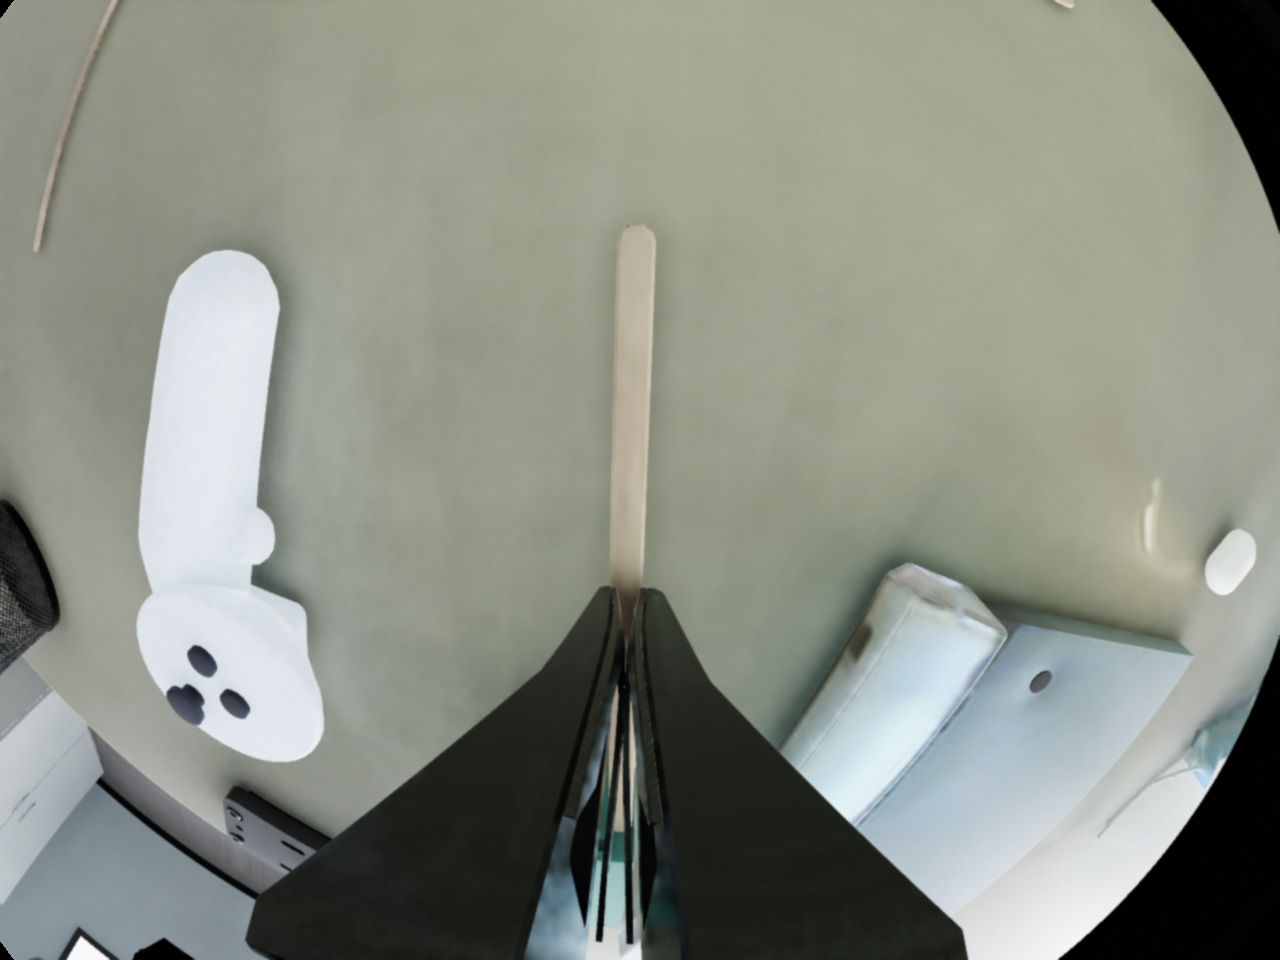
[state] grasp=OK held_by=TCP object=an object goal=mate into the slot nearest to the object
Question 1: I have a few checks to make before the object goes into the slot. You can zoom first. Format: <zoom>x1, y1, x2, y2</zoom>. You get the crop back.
<zoom>560, 750, 670, 860</zoom>
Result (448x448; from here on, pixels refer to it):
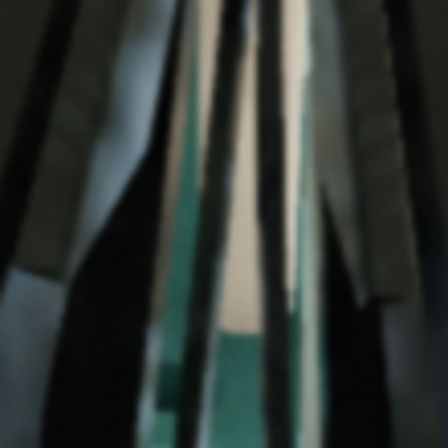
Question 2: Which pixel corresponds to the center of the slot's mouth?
(160, 387)
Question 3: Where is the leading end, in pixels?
(245, 328)
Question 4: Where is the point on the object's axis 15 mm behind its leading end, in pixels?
(248, 197)
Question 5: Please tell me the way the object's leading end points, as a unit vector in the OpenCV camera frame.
[-0.03, 0.95, 0.32]
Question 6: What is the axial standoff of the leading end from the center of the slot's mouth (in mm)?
2
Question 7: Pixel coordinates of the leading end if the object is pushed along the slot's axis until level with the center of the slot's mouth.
(243, 342)
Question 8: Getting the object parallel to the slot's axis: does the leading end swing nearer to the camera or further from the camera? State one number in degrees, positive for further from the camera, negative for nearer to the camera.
1.3
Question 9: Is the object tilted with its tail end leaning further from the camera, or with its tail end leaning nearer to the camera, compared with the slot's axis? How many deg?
1.3 degrees further
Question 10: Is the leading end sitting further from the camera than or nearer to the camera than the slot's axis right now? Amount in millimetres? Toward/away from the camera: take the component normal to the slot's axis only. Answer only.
5 mm further
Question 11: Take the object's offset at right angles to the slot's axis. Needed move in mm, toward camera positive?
5 mm
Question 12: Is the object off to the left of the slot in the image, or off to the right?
It's off to the right.
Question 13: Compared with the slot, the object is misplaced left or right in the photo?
Right
